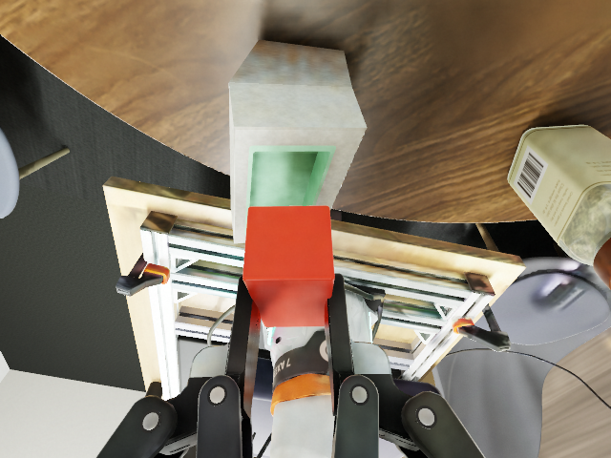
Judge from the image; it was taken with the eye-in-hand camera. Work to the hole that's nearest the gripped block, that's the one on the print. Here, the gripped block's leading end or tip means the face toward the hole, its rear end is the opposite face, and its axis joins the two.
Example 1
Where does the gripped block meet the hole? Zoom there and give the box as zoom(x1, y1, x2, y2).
zoom(160, 60, 460, 360)
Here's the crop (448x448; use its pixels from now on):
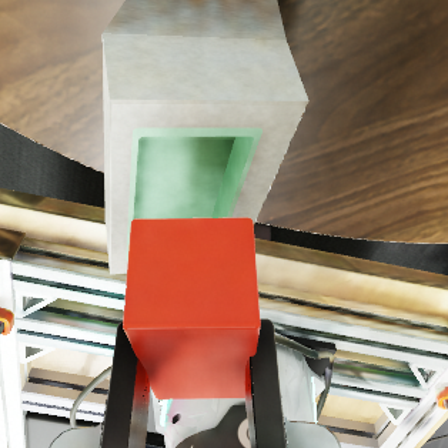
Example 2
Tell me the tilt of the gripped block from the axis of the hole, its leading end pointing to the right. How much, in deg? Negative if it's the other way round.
10
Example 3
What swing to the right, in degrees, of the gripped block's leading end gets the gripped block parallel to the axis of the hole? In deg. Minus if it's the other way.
-10
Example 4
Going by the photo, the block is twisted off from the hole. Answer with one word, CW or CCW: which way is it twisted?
CCW
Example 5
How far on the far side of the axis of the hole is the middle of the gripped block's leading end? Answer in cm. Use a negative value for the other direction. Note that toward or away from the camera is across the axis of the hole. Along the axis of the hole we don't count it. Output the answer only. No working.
-0.01
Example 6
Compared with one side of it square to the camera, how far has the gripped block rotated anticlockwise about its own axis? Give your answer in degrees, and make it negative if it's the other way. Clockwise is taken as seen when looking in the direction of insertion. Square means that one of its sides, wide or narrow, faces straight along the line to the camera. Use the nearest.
3
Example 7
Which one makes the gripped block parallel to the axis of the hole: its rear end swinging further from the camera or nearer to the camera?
Further
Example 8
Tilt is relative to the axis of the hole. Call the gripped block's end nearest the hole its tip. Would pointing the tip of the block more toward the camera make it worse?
No
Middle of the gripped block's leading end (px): (197, 274)
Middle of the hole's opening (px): (184, 204)
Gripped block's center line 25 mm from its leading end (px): (196, 358)
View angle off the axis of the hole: 56°
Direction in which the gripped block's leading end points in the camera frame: [-0.01, -0.86, 0.51]
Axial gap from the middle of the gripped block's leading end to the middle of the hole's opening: 2.48 cm
